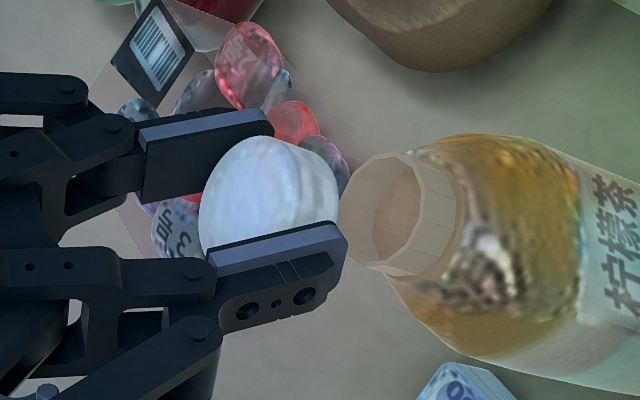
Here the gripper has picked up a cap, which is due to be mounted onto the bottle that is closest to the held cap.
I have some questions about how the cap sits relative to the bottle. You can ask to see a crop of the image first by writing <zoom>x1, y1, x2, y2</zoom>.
<zoom>210, 70, 490, 350</zoom>
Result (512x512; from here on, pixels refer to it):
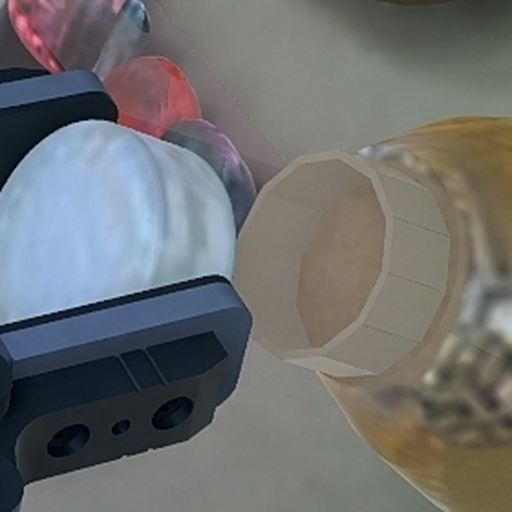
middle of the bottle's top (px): (309, 254)
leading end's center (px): (144, 272)
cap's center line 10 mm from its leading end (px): (96, 257)
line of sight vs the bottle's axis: 44.8°
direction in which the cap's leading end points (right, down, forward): [0.70, 0.23, 0.67]
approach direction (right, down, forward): [0.70, 0.22, 0.68]
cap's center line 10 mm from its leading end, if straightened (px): (96, 258)
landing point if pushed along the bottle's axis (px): (256, 305)

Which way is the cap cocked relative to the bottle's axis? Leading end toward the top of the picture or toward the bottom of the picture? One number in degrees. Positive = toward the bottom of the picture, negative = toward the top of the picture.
0.9

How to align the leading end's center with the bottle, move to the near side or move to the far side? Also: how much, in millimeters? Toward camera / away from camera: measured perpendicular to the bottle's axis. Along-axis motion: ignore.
8 mm to the near side
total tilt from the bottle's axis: 1.0°
